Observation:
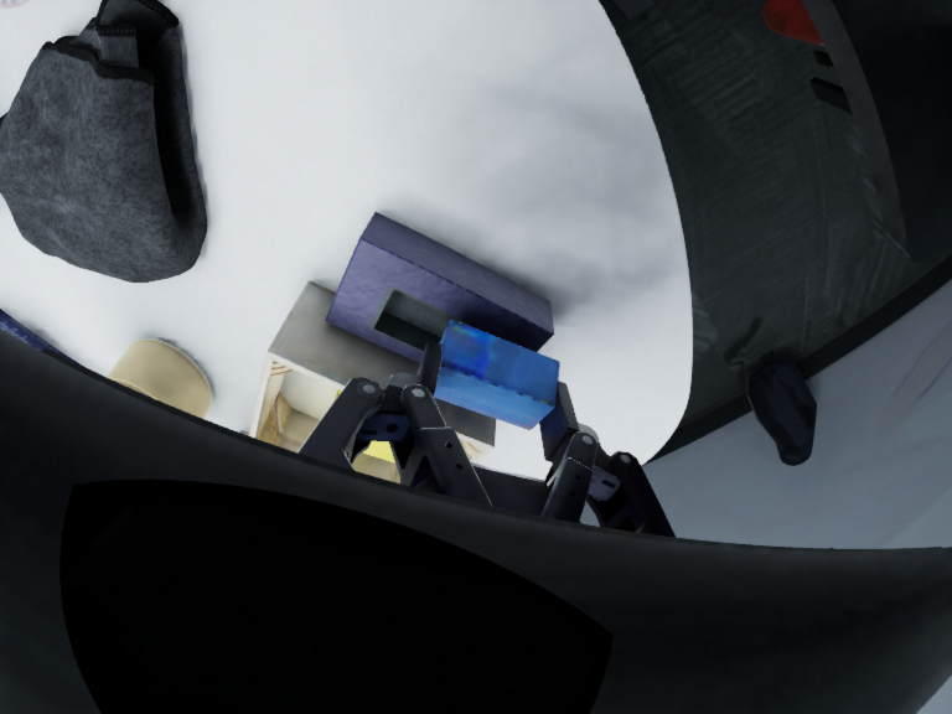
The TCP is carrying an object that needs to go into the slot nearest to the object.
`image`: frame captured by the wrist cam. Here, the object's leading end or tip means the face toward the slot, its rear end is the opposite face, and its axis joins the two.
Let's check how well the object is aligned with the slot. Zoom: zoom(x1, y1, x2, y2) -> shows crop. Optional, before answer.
zoom(280, 170, 640, 530)
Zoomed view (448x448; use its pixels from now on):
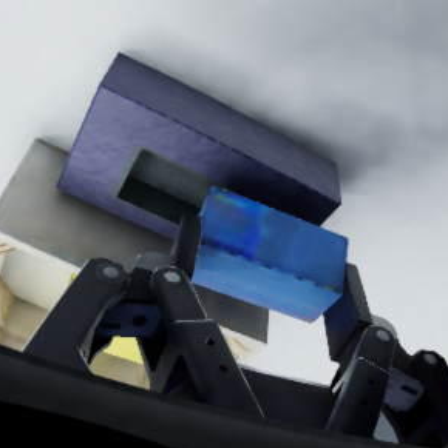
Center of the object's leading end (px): (270, 230)
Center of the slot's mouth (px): (193, 203)
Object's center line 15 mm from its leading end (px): (264, 260)
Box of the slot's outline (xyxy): [115, 148, 273, 251]
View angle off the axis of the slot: 42°
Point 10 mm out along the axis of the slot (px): (190, 219)
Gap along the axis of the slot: 8.0 mm
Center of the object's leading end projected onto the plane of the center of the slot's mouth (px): (270, 217)
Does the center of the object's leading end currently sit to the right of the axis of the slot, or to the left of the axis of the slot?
Right
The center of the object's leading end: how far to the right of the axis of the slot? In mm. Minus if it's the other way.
+33.1
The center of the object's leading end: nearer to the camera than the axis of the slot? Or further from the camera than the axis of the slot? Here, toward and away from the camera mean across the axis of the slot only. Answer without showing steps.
Further
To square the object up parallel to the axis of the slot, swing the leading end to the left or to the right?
Left
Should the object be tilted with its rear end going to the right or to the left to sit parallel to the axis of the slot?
Right
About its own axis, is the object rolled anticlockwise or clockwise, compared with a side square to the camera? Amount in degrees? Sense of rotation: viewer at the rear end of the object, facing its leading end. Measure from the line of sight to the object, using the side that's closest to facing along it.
15° clockwise
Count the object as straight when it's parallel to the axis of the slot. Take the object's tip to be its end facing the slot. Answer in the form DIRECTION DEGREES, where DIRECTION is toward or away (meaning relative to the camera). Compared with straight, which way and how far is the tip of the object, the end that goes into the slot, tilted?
toward 9
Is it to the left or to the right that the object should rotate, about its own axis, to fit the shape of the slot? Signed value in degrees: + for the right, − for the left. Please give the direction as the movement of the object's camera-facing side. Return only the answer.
+9
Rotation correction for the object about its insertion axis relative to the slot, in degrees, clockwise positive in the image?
+9
